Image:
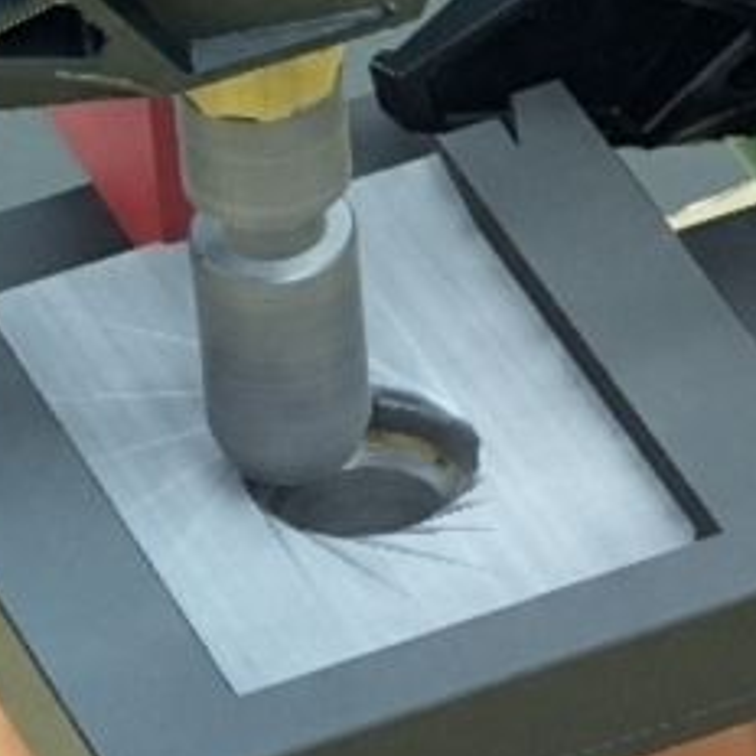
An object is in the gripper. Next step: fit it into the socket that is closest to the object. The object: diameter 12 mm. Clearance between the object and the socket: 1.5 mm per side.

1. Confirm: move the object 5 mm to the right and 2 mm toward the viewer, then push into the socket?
Yes. It's already straight, so go ahead.
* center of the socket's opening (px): (358, 458)
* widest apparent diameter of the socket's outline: 225 px
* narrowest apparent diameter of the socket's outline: 145 px
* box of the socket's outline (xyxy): [246, 386, 471, 531]
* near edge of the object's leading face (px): (296, 491)
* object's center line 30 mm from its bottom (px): (262, 120)
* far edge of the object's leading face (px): (287, 392)
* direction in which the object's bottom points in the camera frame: [0.08, 0.76, 0.64]
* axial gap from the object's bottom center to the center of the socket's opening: 1 mm
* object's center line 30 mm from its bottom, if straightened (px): (261, 117)
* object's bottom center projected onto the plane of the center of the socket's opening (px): (292, 450)
